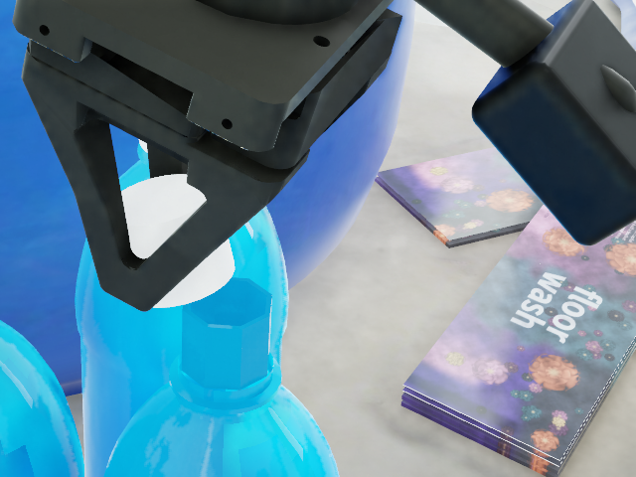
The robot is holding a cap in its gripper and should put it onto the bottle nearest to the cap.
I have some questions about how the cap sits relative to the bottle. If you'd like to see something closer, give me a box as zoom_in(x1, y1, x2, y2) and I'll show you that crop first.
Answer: zoom_in(0, 60, 360, 420)
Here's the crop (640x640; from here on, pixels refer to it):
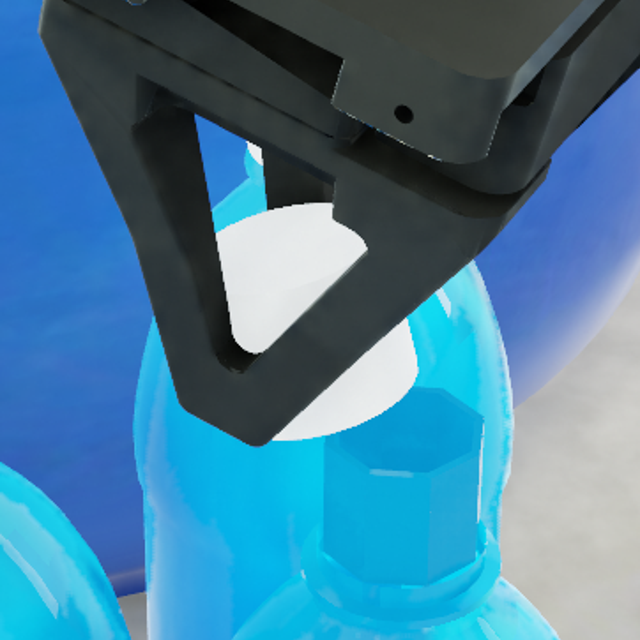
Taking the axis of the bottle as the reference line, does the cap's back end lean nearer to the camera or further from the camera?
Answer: further
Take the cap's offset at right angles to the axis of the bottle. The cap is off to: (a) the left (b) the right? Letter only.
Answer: a
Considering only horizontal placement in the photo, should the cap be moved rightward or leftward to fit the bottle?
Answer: It should be moved rightward.
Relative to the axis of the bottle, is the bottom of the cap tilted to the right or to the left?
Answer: right
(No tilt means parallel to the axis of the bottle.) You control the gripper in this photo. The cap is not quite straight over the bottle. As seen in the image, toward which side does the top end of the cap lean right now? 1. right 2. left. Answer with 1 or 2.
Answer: 2
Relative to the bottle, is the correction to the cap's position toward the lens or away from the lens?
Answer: Toward the lens
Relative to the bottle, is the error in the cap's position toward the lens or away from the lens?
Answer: Away from the lens
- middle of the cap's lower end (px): (318, 386)
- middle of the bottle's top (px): (405, 430)
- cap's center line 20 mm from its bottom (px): (288, 271)
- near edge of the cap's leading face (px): (313, 437)
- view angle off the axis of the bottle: 54°
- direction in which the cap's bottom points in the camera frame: [0.19, 0.87, 0.46]
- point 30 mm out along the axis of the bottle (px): (409, 265)
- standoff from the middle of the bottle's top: 6.7 mm
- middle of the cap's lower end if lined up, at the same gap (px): (406, 394)
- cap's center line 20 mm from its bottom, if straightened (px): (319, 276)
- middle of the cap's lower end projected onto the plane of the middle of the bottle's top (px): (318, 422)
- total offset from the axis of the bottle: 13.3 mm
